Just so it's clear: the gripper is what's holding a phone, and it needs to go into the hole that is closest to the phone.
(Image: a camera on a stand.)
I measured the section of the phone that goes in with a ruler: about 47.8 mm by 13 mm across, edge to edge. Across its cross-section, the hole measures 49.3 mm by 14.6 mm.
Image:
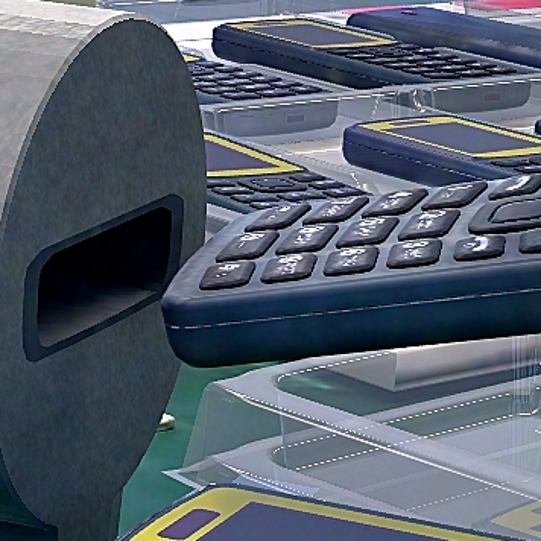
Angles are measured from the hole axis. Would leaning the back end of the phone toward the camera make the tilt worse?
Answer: No

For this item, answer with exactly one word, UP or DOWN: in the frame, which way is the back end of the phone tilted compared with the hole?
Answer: UP

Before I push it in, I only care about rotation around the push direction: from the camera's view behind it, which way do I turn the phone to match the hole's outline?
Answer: Clockwise

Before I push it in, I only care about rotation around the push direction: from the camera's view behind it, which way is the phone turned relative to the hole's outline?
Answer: Counterclockwise

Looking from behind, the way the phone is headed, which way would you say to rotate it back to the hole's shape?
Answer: Clockwise.
